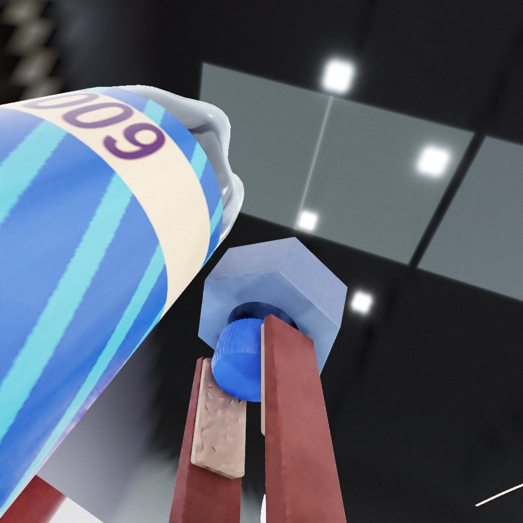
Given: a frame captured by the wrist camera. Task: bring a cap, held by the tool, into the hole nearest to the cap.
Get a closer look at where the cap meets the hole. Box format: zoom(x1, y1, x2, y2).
zoom(190, 270, 340, 420)
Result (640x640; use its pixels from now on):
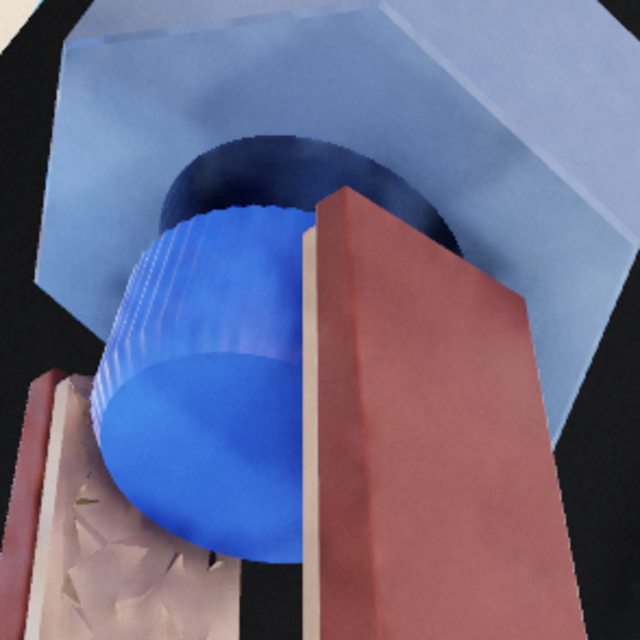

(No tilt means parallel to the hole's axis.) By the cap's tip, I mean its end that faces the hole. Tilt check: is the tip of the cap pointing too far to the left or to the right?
left

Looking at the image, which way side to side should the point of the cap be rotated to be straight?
Right

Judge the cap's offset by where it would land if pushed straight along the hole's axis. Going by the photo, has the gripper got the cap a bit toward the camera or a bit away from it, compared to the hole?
A bit away from the camera, 3.1 mm.

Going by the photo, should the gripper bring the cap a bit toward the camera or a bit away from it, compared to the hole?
A bit toward the camera, 3.1 mm.
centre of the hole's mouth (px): (310, 266)
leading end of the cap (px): (283, 326)
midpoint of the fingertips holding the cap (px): (270, 351)
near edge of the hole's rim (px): (359, 153)
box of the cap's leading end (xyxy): [127, 205, 442, 435]
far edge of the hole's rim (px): (267, 367)
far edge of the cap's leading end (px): (241, 424)
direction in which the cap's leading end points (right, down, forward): [0.16, -0.55, 0.82]
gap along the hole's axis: 5.5 mm
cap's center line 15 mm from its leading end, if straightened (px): (232, 445)
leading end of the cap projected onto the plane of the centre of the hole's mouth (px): (300, 287)
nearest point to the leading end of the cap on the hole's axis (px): (294, 305)
